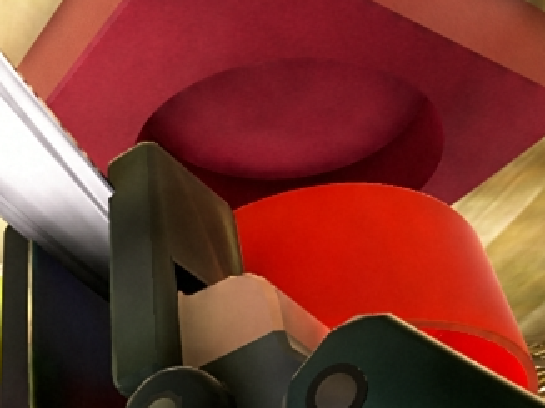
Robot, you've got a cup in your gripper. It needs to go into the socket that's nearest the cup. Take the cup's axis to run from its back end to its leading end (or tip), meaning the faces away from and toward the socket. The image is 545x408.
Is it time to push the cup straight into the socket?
No. Swing the cup's back end 4° left and 11° farther from the camera, pivoting on its leading end. Shift the cup 4 mm left and 1 mm farther from the camera. Then push it straight in.
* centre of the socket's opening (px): [289, 163]
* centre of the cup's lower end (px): [319, 298]
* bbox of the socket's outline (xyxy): [132, 57, 444, 242]
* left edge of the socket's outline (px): [135, 176]
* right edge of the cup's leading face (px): [481, 268]
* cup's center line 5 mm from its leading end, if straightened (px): [320, 320]
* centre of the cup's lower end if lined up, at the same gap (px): [300, 302]
